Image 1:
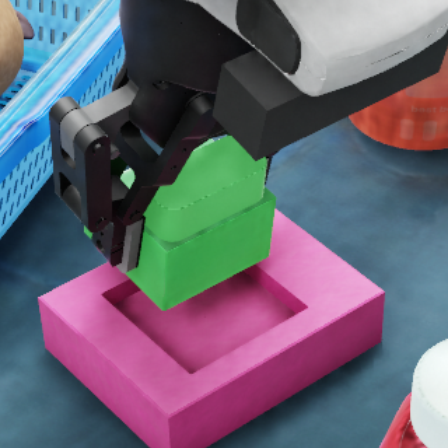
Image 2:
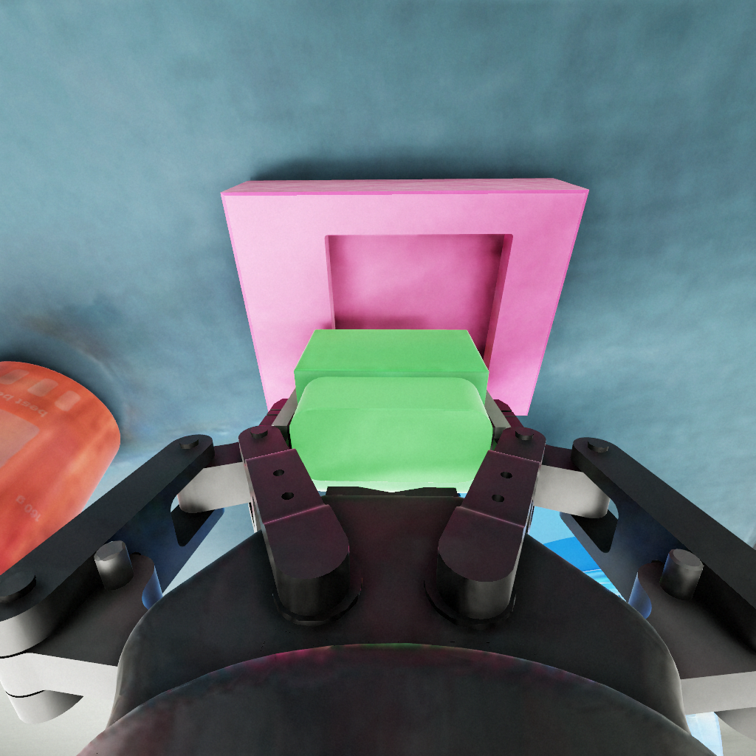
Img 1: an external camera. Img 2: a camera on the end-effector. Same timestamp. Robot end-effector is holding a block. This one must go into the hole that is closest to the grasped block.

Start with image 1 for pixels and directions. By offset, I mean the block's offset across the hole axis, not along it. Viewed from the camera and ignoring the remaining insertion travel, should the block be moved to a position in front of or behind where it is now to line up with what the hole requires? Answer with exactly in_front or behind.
in_front
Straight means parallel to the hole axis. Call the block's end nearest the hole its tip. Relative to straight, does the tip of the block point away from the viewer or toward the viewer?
away
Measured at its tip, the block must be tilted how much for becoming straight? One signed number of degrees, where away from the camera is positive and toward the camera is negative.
-5°
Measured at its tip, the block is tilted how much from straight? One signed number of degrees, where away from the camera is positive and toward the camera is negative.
+5°
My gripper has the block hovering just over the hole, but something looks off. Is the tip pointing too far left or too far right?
Too far left.
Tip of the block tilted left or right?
Left
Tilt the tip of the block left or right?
Right
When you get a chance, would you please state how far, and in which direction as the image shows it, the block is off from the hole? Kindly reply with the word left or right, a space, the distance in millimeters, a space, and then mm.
left 11.3 mm
